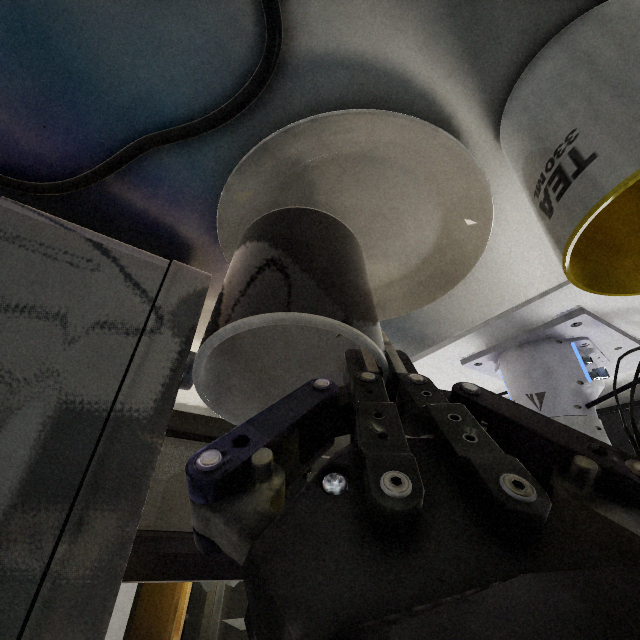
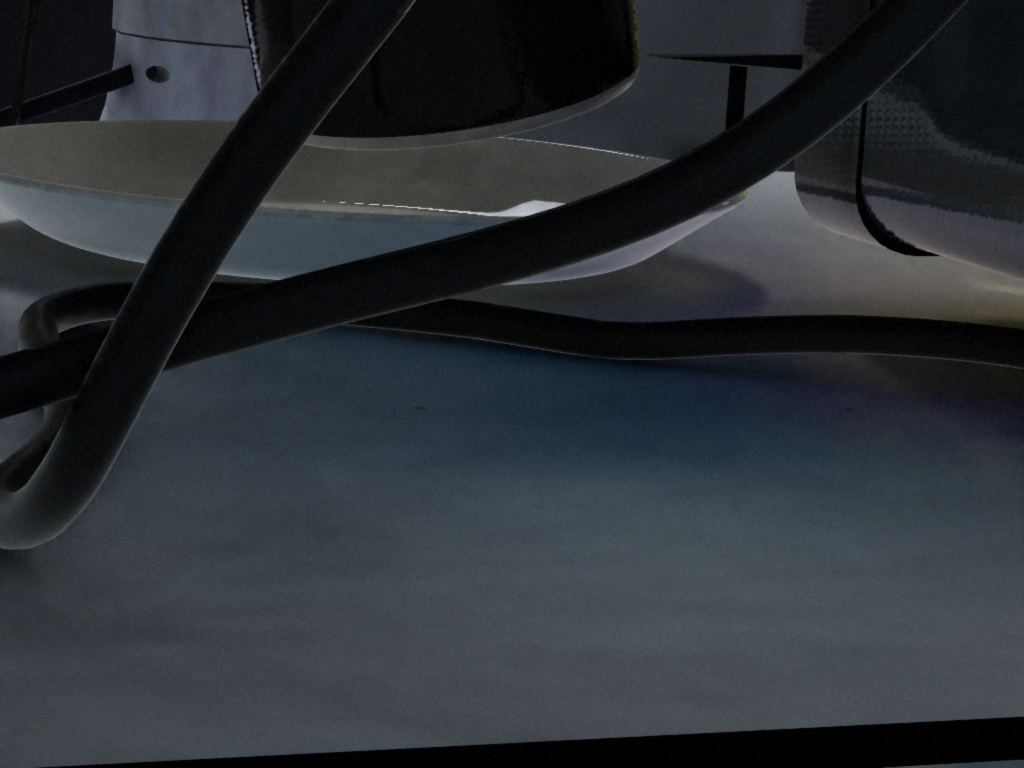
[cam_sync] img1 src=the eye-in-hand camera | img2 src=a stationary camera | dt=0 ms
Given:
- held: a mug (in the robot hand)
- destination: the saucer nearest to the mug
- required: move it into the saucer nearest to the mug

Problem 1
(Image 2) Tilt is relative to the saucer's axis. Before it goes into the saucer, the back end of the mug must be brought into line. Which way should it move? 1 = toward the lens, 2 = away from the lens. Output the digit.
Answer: 2

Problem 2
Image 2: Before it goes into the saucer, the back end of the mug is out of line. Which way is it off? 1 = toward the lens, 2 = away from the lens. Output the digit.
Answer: 1

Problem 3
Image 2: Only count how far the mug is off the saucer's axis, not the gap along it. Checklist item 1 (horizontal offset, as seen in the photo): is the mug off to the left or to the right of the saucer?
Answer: Right

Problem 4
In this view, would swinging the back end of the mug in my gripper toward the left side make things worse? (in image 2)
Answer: Yes

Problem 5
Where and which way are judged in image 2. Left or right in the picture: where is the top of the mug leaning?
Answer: Left

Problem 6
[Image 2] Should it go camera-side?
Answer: No.

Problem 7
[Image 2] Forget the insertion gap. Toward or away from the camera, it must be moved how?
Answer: Away from the camera
